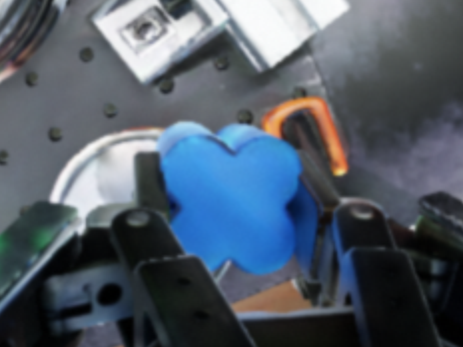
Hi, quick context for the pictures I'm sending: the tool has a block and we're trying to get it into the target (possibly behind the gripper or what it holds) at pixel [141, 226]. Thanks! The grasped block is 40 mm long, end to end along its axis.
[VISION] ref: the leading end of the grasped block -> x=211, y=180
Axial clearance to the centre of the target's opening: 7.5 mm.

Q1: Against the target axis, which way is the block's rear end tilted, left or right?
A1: right
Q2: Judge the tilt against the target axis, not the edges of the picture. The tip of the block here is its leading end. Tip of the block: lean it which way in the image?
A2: Right
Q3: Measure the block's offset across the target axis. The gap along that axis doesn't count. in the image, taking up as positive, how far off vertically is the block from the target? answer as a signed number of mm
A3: +16.4 mm
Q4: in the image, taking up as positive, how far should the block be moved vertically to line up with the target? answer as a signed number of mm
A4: -16.4 mm
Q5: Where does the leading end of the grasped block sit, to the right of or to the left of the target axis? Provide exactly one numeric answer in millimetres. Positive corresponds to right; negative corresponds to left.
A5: 22.4
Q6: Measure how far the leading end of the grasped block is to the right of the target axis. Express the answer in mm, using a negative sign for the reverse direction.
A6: 22.4
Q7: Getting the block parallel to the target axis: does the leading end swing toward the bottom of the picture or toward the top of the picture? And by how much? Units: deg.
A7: down, 4°
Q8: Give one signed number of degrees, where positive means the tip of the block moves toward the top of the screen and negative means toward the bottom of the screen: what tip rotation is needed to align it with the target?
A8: -4
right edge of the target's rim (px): x=227, y=226
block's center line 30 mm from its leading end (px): x=226, y=199
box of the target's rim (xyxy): [56, 140, 227, 308]
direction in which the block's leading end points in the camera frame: [-0.01, -0.15, 0.99]
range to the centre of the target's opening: 20.5 cm
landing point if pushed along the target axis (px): x=209, y=177
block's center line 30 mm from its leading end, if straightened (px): x=221, y=192
